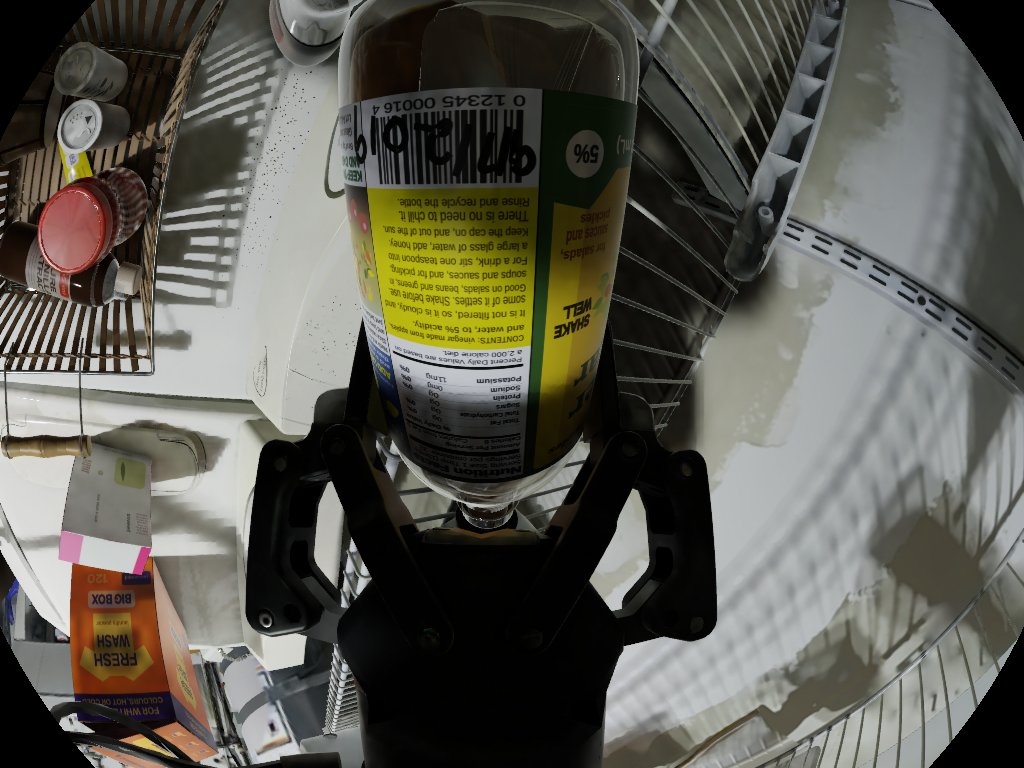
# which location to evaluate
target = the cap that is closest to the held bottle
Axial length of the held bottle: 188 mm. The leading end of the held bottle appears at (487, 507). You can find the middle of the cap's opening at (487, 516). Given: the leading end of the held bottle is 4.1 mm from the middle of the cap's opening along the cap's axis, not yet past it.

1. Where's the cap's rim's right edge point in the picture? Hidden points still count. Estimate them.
(515, 521)

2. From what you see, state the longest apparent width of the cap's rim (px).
57 px

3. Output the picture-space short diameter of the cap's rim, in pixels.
44 px

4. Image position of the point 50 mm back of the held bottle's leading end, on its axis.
(487, 436)

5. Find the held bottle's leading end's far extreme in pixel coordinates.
(491, 486)

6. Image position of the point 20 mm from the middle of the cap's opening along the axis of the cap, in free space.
(491, 489)

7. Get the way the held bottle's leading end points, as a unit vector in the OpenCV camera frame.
[-0.04, 0.77, 0.63]

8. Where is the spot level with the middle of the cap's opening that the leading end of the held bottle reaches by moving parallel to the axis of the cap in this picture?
(486, 512)

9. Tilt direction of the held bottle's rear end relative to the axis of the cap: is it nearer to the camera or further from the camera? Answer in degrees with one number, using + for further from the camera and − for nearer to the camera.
-7

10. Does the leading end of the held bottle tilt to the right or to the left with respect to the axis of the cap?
Right

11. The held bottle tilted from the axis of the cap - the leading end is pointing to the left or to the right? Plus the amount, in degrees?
Right, 6°

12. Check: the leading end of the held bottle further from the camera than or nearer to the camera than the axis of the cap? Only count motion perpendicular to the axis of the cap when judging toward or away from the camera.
Further

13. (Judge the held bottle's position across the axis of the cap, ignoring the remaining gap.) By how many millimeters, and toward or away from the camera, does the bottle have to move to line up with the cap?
2 mm toward the camera.

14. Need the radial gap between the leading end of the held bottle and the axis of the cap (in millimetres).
2 mm
